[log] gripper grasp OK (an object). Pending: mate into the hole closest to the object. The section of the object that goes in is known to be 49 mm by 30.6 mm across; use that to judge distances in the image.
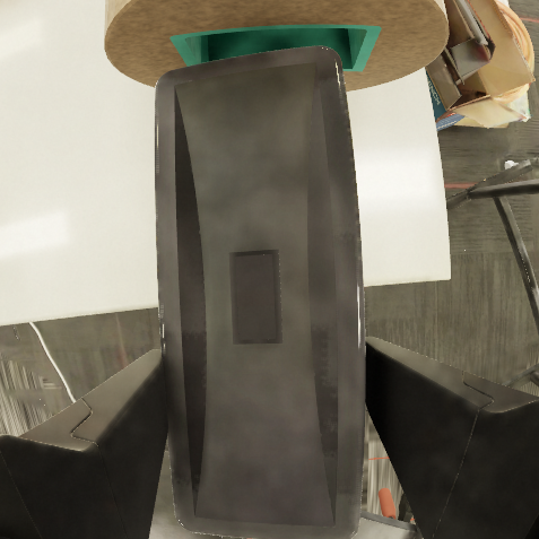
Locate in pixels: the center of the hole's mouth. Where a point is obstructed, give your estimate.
(277, 51)

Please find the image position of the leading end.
(256, 79)

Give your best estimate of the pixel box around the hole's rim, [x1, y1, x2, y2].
[183, 29, 370, 75]

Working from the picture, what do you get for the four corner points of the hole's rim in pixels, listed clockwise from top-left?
(183, 37), (370, 29), (352, 69), (204, 75)

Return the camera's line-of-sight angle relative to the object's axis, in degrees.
60

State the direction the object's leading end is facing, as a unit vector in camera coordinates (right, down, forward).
[-0.05, -1.00, -0.06]

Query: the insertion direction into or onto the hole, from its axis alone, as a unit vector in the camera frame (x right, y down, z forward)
[-0.05, -0.97, -0.23]

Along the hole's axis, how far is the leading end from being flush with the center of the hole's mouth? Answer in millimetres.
11 mm

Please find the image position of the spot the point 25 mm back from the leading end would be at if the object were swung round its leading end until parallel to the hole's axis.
(261, 163)

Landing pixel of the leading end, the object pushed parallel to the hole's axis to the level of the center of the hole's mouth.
(254, 46)

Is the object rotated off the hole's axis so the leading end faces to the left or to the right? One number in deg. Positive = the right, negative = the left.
-1

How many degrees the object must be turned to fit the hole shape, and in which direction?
8° clockwise

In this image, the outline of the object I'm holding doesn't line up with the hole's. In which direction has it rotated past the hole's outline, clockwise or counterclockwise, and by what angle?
Counterclockwise, 8°.

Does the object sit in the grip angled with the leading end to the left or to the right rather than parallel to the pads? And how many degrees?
1 deg right

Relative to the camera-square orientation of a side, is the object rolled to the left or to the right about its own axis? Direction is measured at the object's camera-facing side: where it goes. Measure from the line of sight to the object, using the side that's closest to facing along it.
Left

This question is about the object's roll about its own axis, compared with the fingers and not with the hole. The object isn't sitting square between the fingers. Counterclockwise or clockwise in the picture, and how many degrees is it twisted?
Counterclockwise, 17°

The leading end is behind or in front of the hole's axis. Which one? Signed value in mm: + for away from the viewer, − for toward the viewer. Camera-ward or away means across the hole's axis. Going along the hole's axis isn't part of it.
-5

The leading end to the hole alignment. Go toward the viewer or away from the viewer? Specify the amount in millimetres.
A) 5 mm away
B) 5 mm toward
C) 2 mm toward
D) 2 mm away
A

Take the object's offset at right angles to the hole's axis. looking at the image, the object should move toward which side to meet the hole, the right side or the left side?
the right side

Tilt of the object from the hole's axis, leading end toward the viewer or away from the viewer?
Away

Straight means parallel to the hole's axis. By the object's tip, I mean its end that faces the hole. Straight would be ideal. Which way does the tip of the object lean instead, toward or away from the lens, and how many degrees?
Away from the lens, 10°
